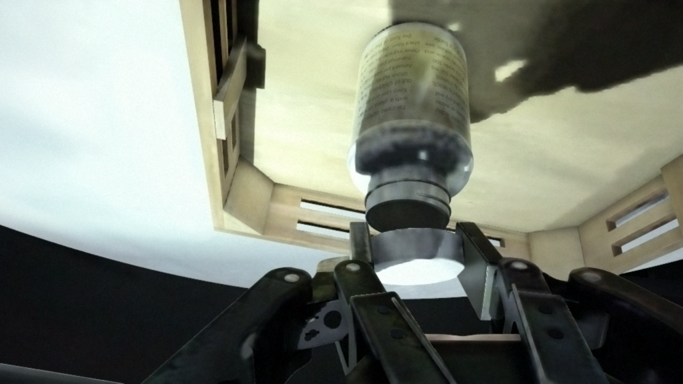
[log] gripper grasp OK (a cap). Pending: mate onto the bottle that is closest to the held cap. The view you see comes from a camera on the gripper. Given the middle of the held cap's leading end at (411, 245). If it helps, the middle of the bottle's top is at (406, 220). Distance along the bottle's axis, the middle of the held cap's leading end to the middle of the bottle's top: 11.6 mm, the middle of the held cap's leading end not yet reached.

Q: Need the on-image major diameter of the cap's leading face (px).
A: 101 px

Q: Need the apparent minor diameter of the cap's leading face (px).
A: 32 px

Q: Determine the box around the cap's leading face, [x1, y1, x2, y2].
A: [361, 227, 462, 260]

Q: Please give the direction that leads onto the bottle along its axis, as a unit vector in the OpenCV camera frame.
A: [0.11, -0.85, 0.52]

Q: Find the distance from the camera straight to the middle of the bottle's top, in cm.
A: 17.7 cm

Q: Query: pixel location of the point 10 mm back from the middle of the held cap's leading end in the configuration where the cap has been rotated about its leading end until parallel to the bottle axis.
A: (410, 269)

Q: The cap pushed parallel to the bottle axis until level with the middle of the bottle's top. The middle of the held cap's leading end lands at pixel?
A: (412, 220)

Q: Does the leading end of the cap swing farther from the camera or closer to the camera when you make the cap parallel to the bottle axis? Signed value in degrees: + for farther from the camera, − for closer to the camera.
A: +6.2

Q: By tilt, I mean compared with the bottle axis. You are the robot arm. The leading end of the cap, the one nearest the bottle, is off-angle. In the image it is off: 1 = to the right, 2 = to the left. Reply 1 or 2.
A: 2

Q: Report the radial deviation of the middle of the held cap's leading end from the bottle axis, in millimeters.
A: 2.3 mm
